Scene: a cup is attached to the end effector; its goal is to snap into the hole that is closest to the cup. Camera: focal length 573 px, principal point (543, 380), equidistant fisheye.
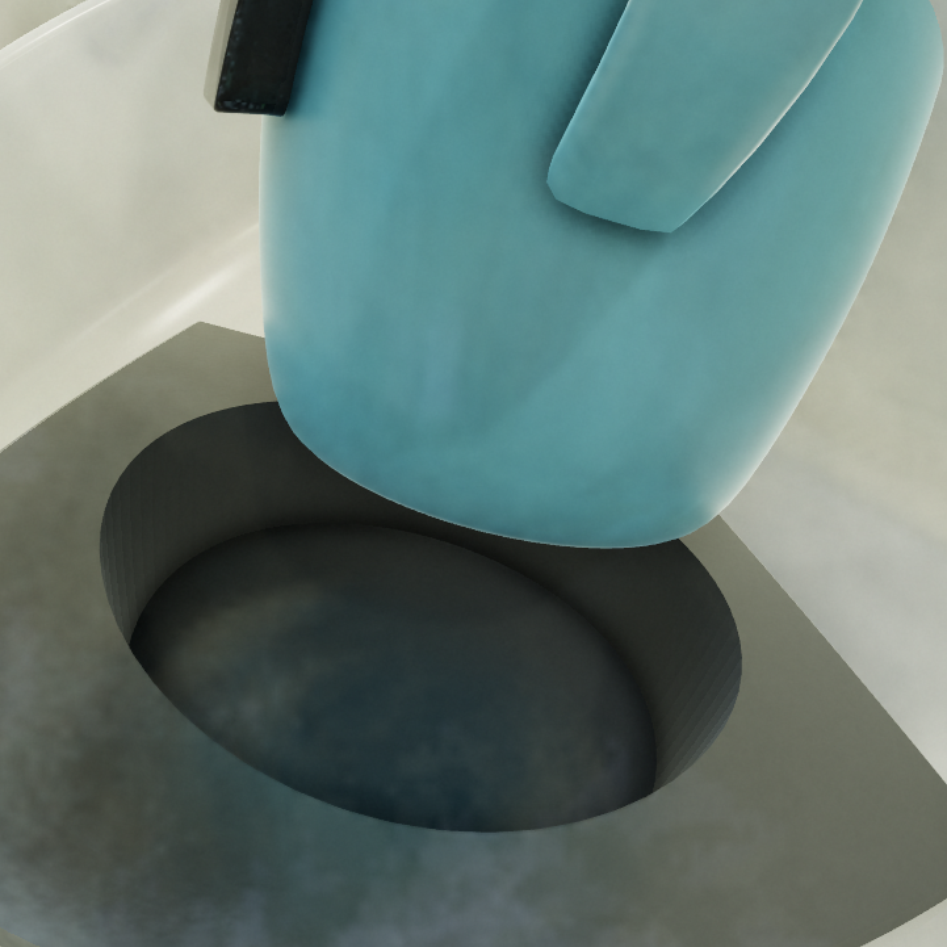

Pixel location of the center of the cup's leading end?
(498, 448)
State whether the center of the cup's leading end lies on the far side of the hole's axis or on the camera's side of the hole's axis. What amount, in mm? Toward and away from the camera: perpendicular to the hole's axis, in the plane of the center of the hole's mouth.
far side, 17.5 mm
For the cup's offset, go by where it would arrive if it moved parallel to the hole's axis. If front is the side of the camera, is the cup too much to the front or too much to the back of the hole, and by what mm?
Too much to the back, 17.5 mm.
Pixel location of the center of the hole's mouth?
(437, 533)
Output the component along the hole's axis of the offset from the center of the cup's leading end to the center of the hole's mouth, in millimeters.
6.5 mm
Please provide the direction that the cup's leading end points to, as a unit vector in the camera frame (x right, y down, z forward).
[-0.25, 0.96, 0.14]
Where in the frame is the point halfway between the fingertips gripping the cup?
(279, 112)
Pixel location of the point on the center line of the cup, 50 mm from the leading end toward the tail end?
(583, 123)
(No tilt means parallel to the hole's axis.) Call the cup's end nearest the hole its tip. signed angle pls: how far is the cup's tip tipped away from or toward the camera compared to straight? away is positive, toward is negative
-6°
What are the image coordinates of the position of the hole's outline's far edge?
(475, 427)
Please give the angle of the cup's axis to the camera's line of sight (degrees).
74°
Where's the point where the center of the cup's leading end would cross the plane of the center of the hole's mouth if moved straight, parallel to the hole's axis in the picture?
(486, 486)
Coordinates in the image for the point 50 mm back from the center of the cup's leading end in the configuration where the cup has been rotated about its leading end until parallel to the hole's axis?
(604, 120)
